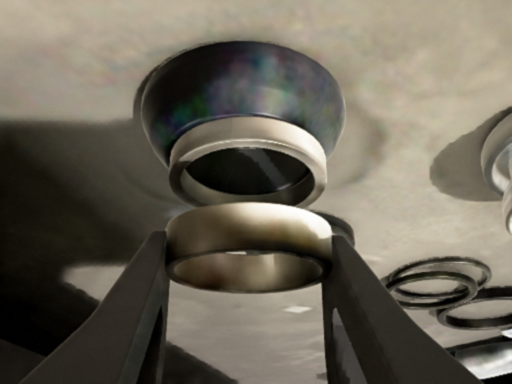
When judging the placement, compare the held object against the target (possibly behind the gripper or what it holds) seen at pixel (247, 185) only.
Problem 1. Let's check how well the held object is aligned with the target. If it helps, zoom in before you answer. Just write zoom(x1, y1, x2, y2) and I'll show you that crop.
zoom(90, 60, 350, 320)
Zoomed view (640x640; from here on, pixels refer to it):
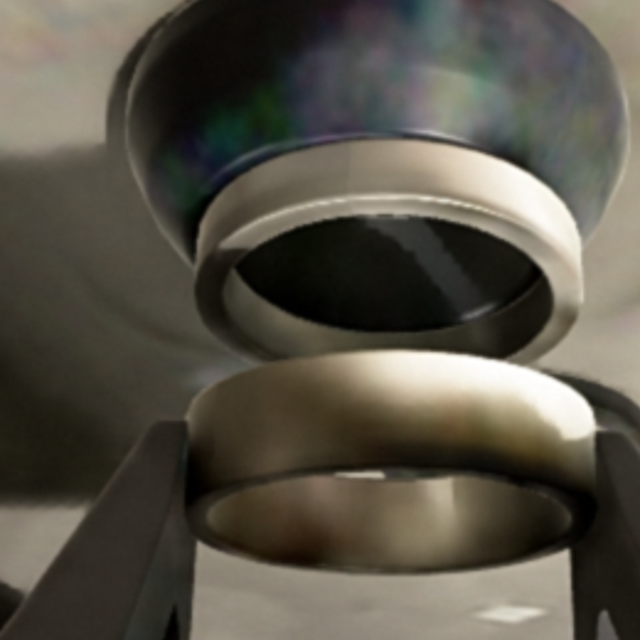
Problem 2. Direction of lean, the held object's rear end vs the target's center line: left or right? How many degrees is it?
0 degrees
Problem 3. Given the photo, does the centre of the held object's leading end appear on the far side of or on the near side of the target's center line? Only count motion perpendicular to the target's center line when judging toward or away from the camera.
Near side
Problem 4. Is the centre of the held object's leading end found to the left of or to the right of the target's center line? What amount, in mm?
Right, 0.3 mm
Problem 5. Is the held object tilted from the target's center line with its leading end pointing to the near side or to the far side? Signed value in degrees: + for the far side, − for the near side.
-7
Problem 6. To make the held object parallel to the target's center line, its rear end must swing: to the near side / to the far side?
Near side
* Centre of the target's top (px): [388, 307]
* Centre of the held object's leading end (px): [390, 424]
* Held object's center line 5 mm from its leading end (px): [389, 481]
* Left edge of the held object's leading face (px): [187, 423]
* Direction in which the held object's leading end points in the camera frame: [0.00, -0.92, 0.39]
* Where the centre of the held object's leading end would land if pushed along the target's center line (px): [392, 291]
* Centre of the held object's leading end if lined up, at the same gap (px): [386, 438]
